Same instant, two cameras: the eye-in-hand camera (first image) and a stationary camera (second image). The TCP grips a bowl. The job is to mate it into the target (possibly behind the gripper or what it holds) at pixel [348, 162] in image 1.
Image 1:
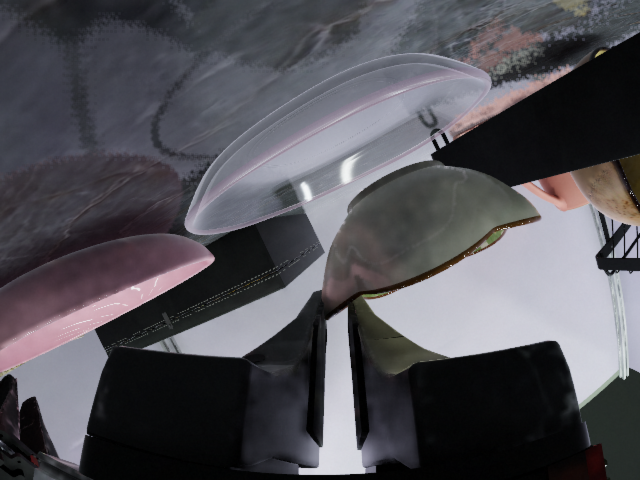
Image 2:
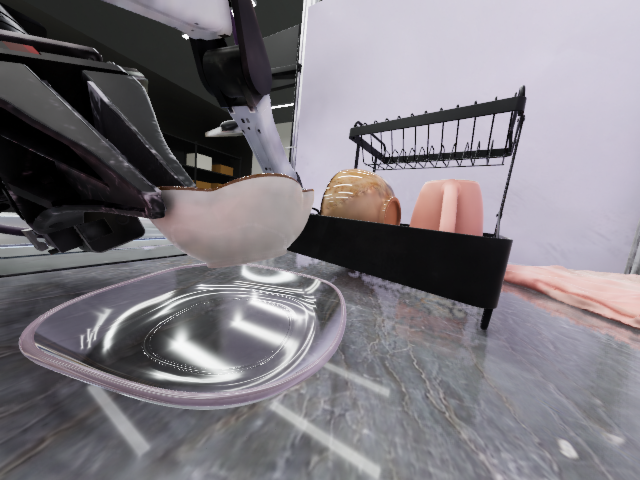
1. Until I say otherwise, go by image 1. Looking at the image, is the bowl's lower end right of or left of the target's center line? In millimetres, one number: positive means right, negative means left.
14
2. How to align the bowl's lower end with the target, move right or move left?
Left
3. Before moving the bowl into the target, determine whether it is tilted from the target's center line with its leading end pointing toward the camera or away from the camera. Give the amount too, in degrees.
Away, 15 deg
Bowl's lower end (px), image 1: [396, 189]
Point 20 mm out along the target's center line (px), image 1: [368, 201]
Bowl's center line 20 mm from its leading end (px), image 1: [415, 228]
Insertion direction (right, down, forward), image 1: [-0.44, -0.90, -0.02]
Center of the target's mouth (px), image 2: [230, 296]
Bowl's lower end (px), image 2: [249, 259]
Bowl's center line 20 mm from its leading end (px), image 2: [244, 230]
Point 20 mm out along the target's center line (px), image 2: [232, 264]
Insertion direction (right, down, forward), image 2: [-0.10, 0.99, 0.13]
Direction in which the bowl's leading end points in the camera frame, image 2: [0.15, 0.99, 0.04]
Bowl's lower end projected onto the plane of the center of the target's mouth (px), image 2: [247, 289]
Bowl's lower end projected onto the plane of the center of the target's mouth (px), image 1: [375, 149]
